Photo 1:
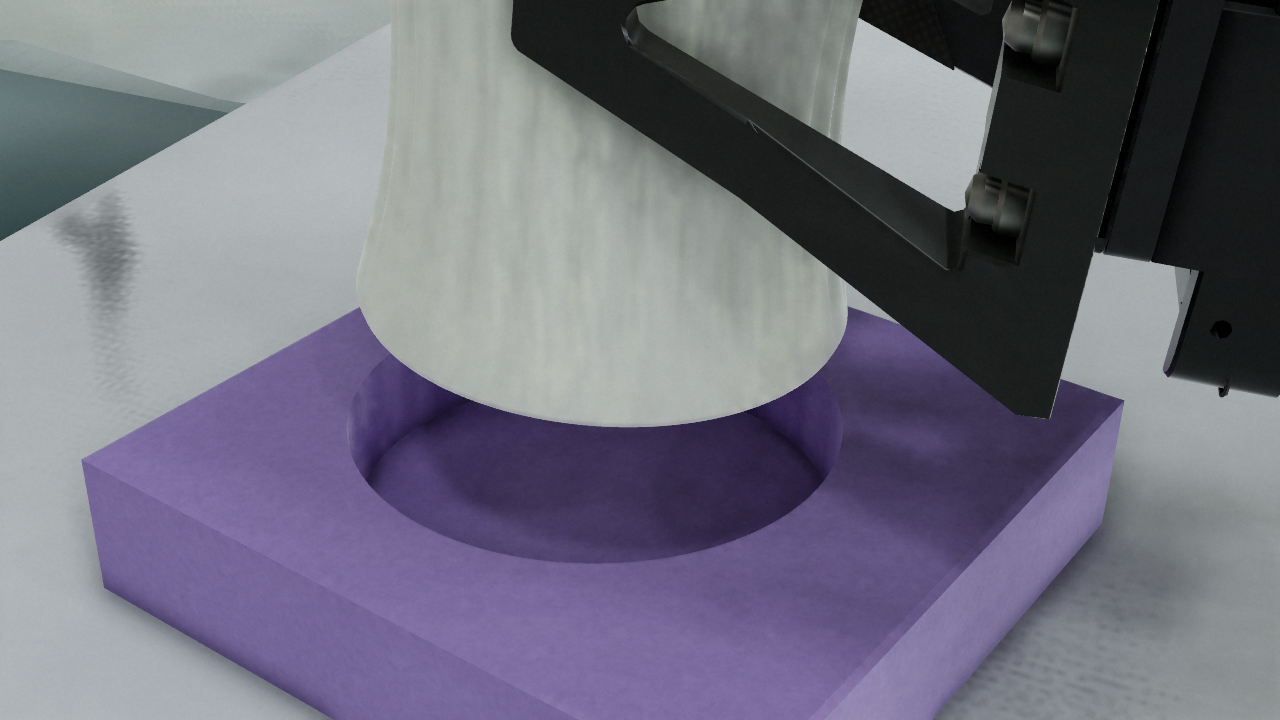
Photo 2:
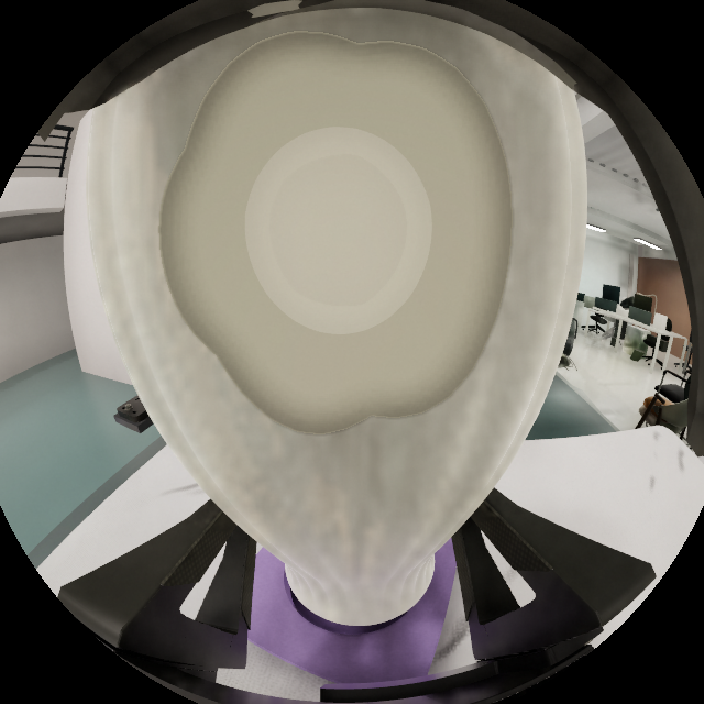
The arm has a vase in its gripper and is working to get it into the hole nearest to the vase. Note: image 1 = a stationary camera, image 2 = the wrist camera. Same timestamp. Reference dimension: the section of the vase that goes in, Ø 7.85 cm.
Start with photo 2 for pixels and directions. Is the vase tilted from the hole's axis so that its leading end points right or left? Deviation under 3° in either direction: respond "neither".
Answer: neither
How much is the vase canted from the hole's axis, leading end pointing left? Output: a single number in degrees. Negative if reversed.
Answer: -1
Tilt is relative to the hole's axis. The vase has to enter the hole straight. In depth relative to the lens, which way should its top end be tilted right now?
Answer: Away from the lens
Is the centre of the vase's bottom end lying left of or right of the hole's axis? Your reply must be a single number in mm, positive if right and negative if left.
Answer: 4.3
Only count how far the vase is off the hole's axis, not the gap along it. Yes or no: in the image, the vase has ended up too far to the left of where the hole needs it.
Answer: No
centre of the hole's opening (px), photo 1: (595, 413)
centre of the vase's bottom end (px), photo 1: (602, 293)
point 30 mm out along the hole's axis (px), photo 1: (595, 251)
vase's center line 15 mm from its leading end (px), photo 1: (609, 210)
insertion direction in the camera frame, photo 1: [-0.01, 0.86, 0.51]
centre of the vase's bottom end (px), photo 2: (359, 558)
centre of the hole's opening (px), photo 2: (352, 572)
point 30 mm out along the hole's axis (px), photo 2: (350, 550)
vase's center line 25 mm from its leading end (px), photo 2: (358, 539)
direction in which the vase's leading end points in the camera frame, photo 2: [0.05, 0.92, 0.39]
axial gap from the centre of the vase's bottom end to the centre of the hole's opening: 20.2 mm
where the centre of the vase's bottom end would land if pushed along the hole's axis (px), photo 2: (360, 572)
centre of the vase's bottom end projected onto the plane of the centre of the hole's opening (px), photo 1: (602, 399)
